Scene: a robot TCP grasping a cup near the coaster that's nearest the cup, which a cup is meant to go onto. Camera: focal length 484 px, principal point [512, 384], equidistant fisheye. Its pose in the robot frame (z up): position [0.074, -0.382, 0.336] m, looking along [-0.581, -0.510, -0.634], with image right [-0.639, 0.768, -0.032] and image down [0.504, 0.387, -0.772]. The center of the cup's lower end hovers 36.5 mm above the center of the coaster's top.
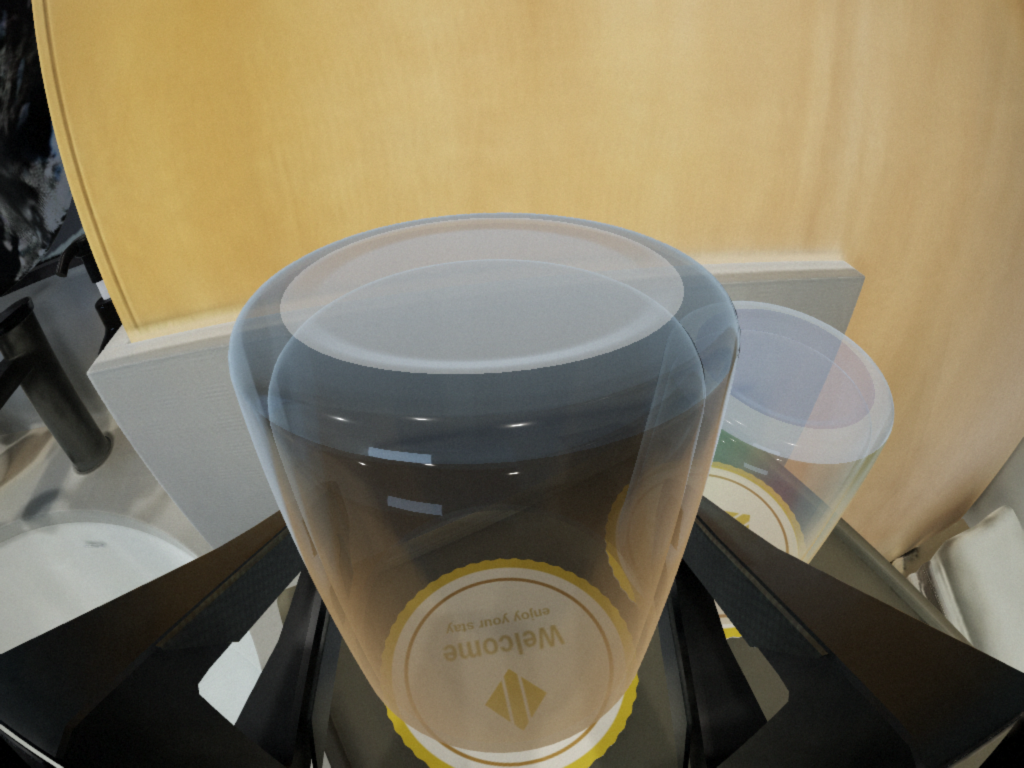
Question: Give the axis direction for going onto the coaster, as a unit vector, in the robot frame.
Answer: [0.00, 0.00, -1.00]
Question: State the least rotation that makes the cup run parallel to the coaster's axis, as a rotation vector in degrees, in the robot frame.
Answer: [-3, 5, 0]
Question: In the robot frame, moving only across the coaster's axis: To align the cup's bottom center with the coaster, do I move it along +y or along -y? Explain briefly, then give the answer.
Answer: Move right ≈ 0.1 mm, along [-0.73, 0.68, 0.00]
Move to the far side ≈ -3.2 mm, along [-0.68, -0.73, 0.00]
y: 0.1 × 0.68 + -3.2 × -0.73 = 2.4 mm
Final answer: +y
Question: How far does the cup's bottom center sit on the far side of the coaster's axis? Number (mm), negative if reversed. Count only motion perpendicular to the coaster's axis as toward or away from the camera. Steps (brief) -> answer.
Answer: Bottom at [500, 611], coaster at [507, 666]
Gap along the axis ≈ 36.5 mm
Pushed straight on, it lands at [506, 657]
Its miss has a component of 9.6 px to the far side
Scale that way ≈ 2.96 px/mm
Offset = 9.6 / 2.96 = 3.2 mm
Final answer: 3.2
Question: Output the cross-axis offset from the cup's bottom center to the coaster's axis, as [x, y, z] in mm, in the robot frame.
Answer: [2.1, 2.4, 0.0]
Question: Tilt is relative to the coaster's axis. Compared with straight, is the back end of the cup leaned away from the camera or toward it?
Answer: Away from the camera
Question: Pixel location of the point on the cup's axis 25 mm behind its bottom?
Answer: [496, 553]
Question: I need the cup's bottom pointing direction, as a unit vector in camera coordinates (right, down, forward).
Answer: [0.01, 0.83, 0.56]
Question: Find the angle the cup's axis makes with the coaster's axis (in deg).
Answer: 6
